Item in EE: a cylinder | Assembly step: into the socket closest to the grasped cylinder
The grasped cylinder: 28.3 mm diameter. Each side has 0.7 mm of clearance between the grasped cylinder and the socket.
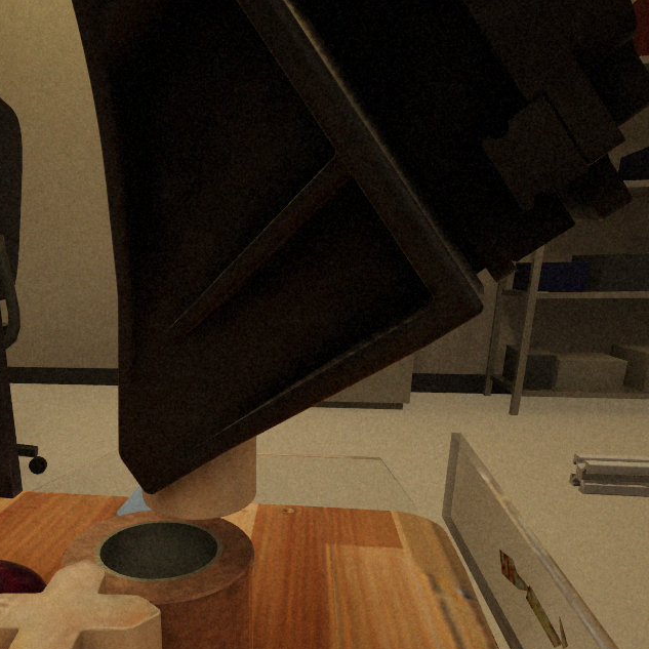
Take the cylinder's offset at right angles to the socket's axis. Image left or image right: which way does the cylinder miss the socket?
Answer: Image right

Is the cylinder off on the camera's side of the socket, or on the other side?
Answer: the other side

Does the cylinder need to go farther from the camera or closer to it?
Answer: Closer to the camera, by 1.2 mm.

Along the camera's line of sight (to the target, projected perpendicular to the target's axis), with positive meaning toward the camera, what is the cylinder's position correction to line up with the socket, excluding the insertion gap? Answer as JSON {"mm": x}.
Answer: {"mm": 1.2}

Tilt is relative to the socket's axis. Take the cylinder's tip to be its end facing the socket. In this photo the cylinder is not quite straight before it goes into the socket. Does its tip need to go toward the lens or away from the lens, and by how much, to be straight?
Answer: Toward the lens, 3.9°

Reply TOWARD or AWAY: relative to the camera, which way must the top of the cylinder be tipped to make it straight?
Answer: AWAY

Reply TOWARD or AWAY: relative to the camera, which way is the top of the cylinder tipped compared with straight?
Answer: TOWARD
